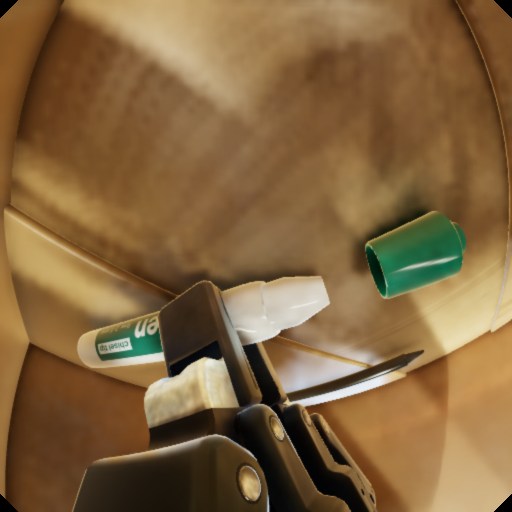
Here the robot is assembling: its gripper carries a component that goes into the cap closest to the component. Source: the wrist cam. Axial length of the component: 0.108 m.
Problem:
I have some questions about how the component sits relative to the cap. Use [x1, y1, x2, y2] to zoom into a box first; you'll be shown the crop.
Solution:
[190, 160, 450, 420]
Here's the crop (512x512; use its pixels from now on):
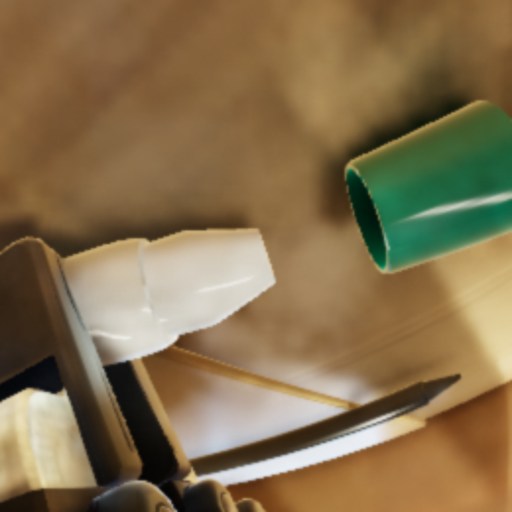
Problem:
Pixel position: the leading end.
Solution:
(267, 255)
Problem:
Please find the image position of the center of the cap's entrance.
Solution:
(366, 218)
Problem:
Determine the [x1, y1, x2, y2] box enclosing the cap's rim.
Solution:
[346, 168, 387, 269]
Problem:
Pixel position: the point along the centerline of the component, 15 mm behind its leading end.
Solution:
(169, 287)
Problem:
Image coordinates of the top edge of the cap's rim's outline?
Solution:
(348, 168)
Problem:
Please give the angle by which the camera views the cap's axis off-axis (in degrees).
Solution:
78
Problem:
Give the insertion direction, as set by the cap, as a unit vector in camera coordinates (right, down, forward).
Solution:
[0.91, -0.33, -0.24]
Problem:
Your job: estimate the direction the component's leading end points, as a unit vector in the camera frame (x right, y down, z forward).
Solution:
[0.91, -0.33, -0.24]
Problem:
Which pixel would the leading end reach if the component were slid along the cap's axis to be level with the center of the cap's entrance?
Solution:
(362, 221)
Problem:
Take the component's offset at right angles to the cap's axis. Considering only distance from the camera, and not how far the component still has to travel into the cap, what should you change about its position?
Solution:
Move it closer to the camera
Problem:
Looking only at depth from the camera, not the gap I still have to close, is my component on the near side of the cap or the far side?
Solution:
It's on the far side.
